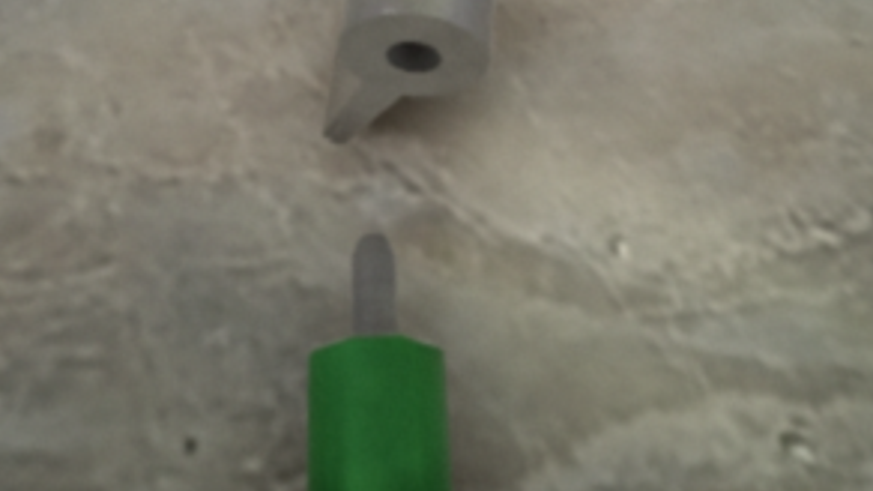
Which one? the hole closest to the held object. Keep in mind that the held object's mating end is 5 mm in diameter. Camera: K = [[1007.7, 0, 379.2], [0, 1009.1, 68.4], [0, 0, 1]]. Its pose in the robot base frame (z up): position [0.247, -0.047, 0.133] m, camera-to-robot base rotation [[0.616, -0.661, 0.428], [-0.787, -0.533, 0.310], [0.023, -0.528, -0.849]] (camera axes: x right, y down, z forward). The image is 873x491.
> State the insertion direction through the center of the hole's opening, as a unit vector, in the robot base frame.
[0.86, 0.52, 0.00]

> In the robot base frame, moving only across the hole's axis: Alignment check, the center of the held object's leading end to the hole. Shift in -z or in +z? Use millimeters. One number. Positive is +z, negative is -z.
0

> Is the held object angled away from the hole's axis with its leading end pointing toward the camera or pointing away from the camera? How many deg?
1 deg away

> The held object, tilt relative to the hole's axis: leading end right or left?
left

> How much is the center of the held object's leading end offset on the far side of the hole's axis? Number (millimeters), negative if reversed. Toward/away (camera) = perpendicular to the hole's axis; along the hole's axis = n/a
0
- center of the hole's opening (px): (413, 57)
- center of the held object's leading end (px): (372, 237)
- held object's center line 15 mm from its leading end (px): (376, 370)
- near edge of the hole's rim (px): (415, 42)
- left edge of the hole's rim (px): (385, 54)
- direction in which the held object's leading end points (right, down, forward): [-0.03, -0.85, 0.53]
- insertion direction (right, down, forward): [0.12, -0.84, 0.53]
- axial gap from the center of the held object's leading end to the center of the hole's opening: 24 mm
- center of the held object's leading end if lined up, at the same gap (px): (391, 238)
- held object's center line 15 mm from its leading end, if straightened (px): (355, 370)
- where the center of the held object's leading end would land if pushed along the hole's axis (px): (396, 57)
